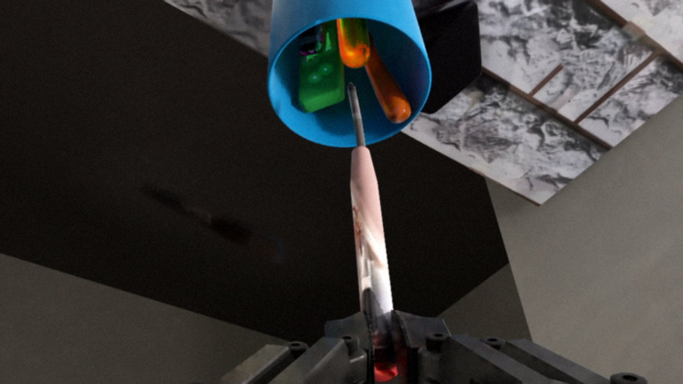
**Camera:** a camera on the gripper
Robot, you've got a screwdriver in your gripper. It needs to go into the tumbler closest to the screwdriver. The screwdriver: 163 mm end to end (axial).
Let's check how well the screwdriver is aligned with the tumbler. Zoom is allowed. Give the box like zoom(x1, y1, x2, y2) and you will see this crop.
zoom(130, 0, 470, 340)
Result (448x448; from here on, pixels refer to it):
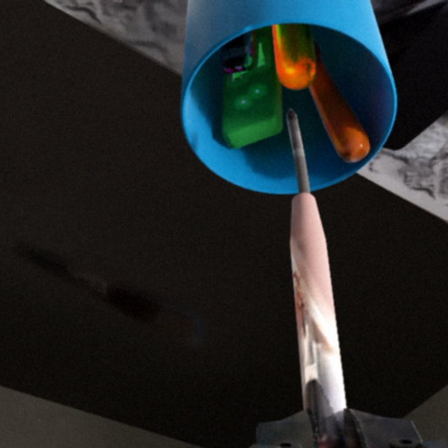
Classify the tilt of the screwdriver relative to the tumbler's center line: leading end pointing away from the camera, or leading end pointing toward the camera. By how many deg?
1 deg away
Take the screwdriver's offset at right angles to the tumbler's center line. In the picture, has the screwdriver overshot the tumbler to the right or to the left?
It has overshot to the right.
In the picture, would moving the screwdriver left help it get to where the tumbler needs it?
Yes
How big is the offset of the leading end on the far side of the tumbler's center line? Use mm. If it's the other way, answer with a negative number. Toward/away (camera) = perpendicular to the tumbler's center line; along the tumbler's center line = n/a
-4
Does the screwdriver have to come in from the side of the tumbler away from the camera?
No
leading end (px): (290, 109)
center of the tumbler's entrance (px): (289, 115)
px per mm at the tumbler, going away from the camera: 2.1
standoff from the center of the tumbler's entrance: 2 mm
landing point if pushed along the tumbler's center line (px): (290, 106)
